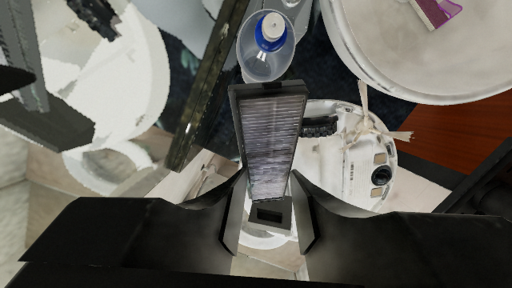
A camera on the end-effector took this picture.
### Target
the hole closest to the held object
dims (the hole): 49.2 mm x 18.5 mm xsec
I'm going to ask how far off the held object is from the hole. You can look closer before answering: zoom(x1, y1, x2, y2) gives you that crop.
zoom(200, 100, 380, 280)
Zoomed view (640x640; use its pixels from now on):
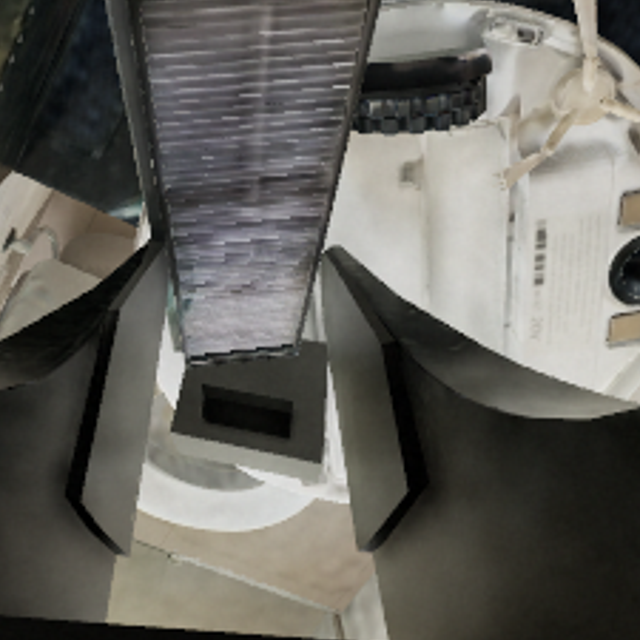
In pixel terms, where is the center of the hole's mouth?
[243, 410]
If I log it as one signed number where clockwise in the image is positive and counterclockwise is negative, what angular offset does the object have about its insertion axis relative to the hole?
-17.7°
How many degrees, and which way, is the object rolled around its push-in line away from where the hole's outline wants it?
17.7° counterclockwise.
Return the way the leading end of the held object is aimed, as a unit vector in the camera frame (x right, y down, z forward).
[0.04, 0.67, 0.74]
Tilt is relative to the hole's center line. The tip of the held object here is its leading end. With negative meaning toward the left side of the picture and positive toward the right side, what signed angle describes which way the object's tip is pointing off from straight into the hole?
-3.4°
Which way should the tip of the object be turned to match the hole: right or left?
Right
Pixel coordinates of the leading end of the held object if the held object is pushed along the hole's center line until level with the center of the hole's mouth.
[244, 431]
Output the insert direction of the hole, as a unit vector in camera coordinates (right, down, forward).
[0.10, 0.67, 0.73]
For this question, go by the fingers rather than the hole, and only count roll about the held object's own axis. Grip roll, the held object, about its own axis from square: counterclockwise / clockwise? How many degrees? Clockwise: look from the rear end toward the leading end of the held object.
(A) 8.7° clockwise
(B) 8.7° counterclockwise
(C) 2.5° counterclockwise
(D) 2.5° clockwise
B
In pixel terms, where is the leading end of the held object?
[233, 346]
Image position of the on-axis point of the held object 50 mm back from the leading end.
[234, 276]
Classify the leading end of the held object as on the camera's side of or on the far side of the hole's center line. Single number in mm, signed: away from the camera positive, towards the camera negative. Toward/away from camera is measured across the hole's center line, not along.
-10
